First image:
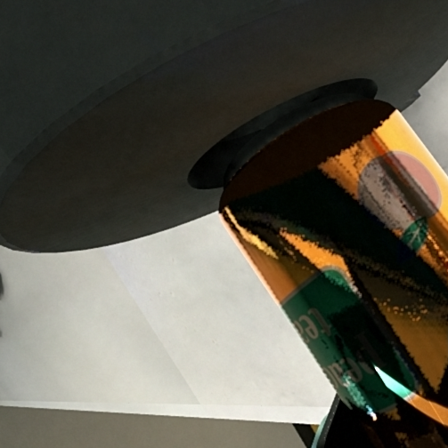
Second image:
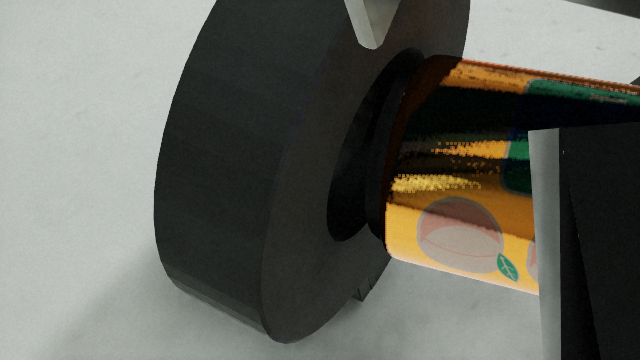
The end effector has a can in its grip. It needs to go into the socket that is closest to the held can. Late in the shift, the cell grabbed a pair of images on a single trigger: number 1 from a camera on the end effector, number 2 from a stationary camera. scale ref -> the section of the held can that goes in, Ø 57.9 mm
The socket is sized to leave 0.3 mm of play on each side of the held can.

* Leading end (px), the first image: [304, 148]
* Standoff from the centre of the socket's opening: 4 mm
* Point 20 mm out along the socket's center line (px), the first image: [329, 195]
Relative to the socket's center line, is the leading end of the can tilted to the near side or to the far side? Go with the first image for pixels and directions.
Far side
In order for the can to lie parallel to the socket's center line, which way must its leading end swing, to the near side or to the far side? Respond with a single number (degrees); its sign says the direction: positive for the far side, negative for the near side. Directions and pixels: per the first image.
-10
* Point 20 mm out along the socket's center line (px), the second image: [444, 173]
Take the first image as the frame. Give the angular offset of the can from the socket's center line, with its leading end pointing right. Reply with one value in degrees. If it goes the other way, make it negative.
-3
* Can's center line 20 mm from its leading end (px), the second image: [463, 166]
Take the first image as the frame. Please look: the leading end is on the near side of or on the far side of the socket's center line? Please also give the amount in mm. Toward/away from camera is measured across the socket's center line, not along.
0 mm
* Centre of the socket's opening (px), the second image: [379, 146]
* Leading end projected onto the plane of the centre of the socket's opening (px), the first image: [295, 135]
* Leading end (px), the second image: [394, 152]
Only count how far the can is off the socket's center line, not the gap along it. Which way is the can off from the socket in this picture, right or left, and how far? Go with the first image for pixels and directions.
Right, 1 mm
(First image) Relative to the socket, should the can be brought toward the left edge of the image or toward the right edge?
It should be brought toward the left edge.
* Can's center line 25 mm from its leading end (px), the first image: [352, 216]
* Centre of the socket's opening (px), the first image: [292, 137]
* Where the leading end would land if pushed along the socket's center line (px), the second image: [380, 146]
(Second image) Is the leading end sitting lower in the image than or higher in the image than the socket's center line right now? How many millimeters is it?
0 mm
